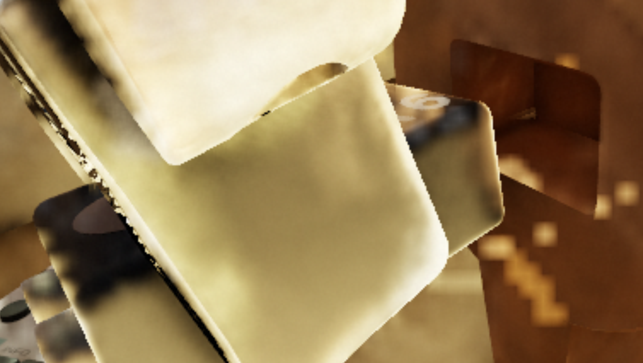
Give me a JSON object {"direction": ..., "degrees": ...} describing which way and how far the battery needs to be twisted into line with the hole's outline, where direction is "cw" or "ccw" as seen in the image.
{"direction": "cw", "degrees": 5}
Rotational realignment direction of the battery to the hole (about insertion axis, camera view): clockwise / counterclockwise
clockwise
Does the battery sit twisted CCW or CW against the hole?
It sits twisted 5° CCW.
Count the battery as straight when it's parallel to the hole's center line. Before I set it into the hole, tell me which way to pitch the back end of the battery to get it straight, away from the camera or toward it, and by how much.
Away from the camera by 3°
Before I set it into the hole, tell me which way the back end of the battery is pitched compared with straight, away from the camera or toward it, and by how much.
Toward the camera by 3°
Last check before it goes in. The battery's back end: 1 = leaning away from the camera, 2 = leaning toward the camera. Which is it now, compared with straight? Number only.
2
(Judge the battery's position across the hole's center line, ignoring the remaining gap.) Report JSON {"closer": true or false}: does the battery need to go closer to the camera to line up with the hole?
{"closer": true}
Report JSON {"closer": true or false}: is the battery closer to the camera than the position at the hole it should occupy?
{"closer": false}
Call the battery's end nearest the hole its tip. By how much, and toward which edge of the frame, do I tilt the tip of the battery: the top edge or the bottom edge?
4° toward the bottom edge
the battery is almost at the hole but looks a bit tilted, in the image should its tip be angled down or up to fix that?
its tip should be angled down.
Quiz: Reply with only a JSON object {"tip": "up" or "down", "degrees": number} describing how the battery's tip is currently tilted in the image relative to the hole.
{"tip": "up", "degrees": 4}
